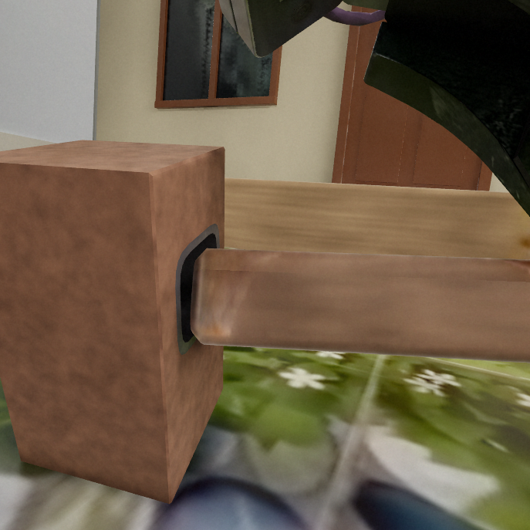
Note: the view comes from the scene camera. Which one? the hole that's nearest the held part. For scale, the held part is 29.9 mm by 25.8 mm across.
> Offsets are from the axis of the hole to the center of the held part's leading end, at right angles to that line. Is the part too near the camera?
Yes
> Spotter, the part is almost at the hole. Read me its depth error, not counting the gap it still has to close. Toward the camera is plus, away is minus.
+2 mm
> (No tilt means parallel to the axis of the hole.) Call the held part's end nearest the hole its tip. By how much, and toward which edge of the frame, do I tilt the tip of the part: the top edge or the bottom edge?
5.9° toward the top edge
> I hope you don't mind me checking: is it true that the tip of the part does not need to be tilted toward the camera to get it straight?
Yes
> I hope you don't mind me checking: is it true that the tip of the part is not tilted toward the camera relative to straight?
No
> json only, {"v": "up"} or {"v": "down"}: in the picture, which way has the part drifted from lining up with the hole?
{"v": "down"}
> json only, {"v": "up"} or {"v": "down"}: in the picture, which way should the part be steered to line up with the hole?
{"v": "up"}
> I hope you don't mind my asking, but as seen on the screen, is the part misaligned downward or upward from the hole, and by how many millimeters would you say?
Downward, 3 mm
